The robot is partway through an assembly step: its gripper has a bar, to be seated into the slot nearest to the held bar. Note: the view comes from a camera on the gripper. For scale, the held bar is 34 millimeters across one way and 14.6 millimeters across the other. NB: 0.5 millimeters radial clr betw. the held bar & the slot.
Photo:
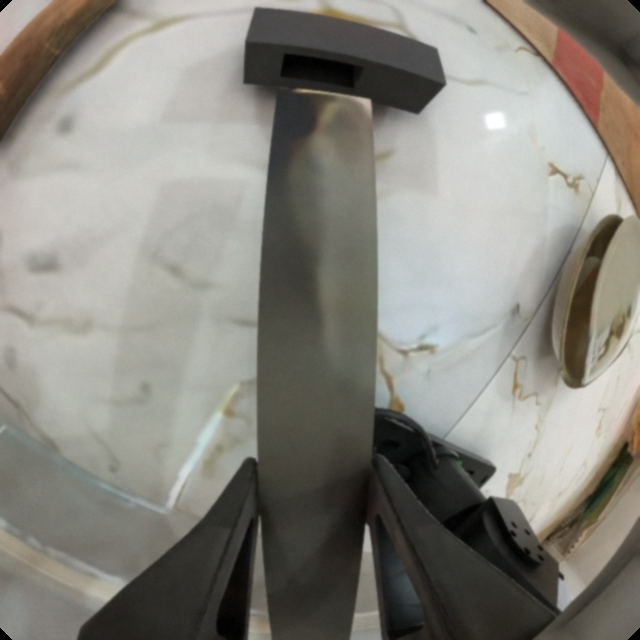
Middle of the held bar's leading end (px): (322, 103)
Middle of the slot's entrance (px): (321, 70)
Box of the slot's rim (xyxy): [279, 53, 365, 88]
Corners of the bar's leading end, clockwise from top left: (277, 87), (371, 98), (360, 121), (276, 111)
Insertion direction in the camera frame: [0.03, -1.00, 0.00]
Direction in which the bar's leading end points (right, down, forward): [0.02, -1.00, 0.04]
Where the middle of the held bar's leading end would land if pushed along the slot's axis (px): (323, 58)
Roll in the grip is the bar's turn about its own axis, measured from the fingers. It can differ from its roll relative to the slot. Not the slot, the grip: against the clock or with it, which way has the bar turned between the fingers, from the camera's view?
with
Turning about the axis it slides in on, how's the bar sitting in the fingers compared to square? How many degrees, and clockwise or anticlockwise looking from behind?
7 degrees clockwise
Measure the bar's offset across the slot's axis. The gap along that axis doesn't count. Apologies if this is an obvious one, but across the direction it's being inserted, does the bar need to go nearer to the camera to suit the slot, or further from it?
further
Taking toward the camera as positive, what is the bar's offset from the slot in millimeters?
7.8 mm
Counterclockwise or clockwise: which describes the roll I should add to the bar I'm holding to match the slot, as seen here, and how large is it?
Clockwise, 4°.
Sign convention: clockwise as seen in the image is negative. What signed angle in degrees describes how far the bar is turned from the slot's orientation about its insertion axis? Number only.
4
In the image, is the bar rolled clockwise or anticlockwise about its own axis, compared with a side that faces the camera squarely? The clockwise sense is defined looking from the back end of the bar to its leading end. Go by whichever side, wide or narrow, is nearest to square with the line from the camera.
Clockwise
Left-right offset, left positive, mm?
-0.7 mm
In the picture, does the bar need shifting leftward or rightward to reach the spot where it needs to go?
It needs shifting leftward.
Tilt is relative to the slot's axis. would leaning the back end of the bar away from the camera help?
yes
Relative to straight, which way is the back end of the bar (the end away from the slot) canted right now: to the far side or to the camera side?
Camera side
